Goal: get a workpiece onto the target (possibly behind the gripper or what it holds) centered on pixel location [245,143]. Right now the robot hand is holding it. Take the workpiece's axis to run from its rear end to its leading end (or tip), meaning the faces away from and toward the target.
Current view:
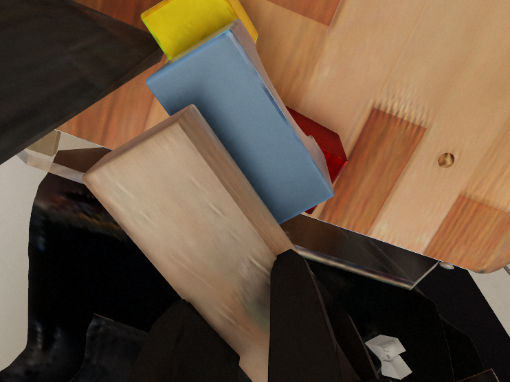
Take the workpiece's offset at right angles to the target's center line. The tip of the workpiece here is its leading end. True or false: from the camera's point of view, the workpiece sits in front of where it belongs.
False
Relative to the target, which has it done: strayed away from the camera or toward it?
away
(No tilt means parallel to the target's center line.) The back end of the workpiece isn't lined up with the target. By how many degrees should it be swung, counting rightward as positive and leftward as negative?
+4°
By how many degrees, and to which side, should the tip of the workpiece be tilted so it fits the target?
4° to the left
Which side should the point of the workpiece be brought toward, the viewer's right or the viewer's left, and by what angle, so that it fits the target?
The viewer's left, 4°
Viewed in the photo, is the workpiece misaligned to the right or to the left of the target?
Right
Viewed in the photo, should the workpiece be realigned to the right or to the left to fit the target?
Left
